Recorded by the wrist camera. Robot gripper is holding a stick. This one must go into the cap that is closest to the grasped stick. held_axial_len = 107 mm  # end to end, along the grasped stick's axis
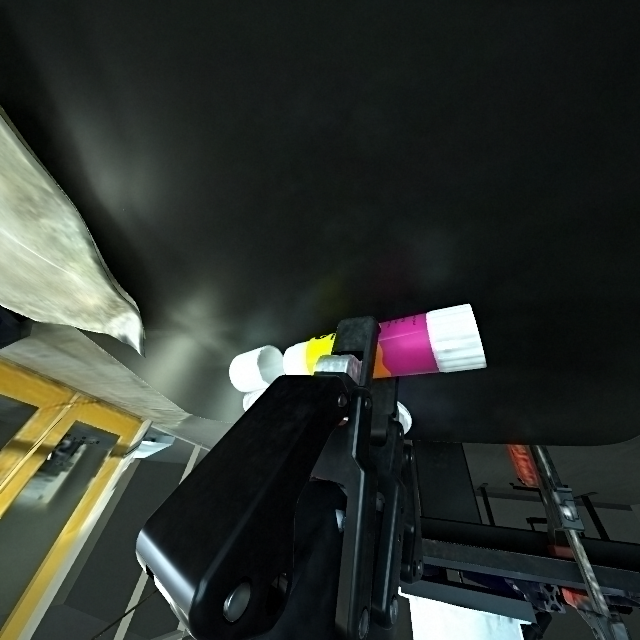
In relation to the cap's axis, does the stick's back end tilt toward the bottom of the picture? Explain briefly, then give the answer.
Leading end at (294, 363)
50 mm back along its center line: (361, 353)
If it were straight, that would be at (360, 346)
The difference has a component of 6.1 px toward the bottom of the picture
At about 1.75 px/mm, that's 6.1 / 1.75 = 3.5 mm
Its back end leans asin(3.5 / 50) = 4° that way, so its leading end points toward the top of the picture
So: Yes

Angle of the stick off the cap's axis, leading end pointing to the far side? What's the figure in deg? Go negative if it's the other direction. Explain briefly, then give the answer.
Leading end at (294, 363)
50 mm back along its center line: (361, 353)
If it were straight, that would be at (360, 346)
The difference has a component of 0.8 px to the near side
At about 0.62 px/mm, that's 0.8 / 0.62 = 1.3 mm
Its back end leans asin(1.3 / 50) = 1° that way, so its leading end points to the far side
So: 1

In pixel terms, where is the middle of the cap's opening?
(272, 365)

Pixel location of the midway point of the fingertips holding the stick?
(371, 340)

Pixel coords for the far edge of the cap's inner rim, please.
(284, 362)

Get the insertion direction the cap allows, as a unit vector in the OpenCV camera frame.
[-0.83, 0.29, 0.48]

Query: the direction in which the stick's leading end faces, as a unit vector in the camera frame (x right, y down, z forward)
[-0.83, 0.22, 0.51]

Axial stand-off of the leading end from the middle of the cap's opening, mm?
19.8 mm

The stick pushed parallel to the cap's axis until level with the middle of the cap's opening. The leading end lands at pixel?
(272, 369)
